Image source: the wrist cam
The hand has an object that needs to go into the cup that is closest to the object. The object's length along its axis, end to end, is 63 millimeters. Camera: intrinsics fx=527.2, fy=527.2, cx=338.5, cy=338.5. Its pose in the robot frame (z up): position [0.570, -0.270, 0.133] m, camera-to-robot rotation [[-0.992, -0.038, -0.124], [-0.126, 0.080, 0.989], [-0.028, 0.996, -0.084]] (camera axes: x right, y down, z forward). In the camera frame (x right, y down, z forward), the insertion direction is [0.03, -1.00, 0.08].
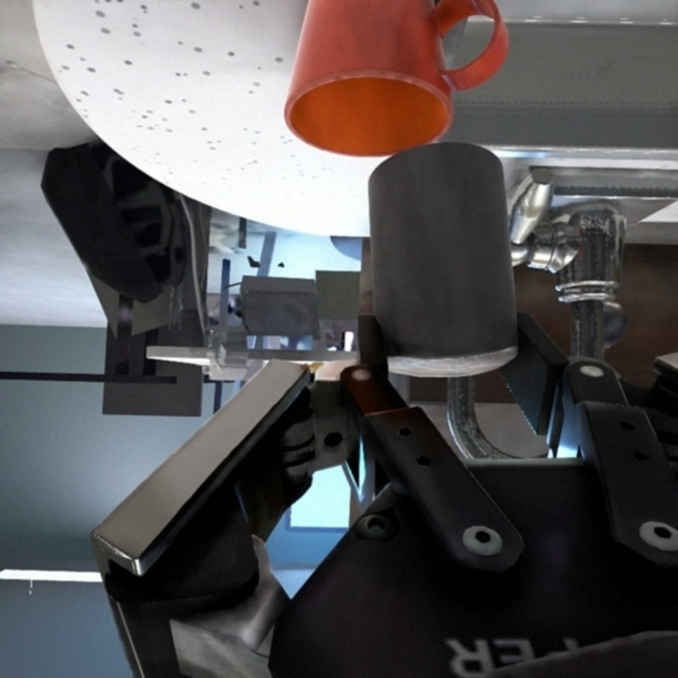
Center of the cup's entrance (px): (367, 122)
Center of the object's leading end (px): (433, 178)
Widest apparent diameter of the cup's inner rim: 156 px
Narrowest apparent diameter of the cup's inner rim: 77 px
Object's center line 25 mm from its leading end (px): (439, 251)
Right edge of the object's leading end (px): (501, 173)
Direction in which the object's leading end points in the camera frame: [-0.03, -0.98, 0.21]
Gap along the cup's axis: 23.7 mm
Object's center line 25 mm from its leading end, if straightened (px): (432, 254)
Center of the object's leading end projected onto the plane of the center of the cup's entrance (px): (434, 108)

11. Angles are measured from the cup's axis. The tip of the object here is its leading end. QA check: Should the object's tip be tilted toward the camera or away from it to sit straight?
The tip should be tilted 7.1° toward the camera.

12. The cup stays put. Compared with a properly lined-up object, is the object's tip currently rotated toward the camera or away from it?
The tip is rotated 7.1° away from the camera.

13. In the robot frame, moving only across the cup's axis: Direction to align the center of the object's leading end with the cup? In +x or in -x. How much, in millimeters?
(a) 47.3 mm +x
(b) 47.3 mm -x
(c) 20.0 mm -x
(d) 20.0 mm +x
d

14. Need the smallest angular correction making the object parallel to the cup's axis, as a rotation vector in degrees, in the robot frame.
[-8, 2, 0]

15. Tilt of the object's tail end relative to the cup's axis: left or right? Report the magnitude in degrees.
4.1 deg right

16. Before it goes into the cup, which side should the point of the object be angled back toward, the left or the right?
It should be angled back toward the right.

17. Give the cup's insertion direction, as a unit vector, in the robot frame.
[0.00, 0.00, -1.00]

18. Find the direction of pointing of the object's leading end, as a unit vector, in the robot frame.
[0.04, 0.14, -0.99]

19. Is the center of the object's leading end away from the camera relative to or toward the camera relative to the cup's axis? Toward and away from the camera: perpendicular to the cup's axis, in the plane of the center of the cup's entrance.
Toward

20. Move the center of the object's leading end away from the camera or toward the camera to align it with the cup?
Away
